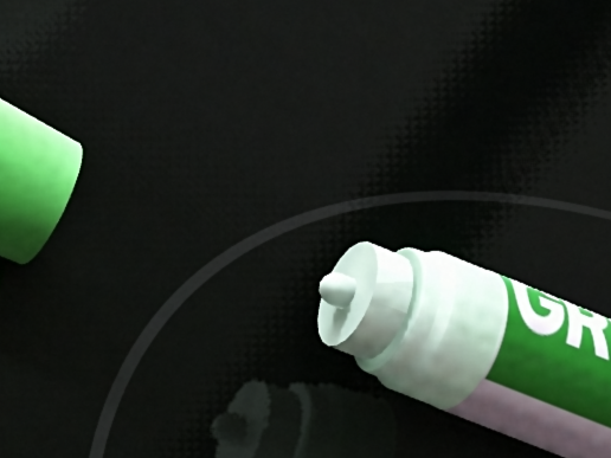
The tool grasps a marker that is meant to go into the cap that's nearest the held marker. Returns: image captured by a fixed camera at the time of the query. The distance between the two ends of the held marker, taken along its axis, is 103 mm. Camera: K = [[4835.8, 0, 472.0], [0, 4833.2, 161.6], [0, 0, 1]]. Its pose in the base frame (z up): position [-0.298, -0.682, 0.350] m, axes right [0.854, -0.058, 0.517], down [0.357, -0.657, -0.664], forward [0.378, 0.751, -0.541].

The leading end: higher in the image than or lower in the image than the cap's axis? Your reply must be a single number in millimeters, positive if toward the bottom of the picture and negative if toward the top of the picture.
-5.5
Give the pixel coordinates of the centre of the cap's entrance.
(50, 203)
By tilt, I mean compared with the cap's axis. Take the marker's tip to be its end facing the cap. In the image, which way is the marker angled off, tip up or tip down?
Tip down
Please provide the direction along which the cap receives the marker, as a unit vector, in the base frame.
[-0.99, 0.10, 0.00]
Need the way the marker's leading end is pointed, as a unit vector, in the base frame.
[-1.00, -0.06, 0.04]
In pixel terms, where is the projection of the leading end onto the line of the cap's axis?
(303, 325)
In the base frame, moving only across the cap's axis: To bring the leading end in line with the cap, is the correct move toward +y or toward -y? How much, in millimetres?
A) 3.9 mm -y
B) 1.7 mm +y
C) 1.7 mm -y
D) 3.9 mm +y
A
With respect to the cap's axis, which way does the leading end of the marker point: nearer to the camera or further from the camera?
nearer
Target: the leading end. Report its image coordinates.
(321, 283)
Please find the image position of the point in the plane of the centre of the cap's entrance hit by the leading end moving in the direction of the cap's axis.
(68, 161)
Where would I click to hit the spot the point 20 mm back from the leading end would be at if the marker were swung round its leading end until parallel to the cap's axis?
(463, 351)
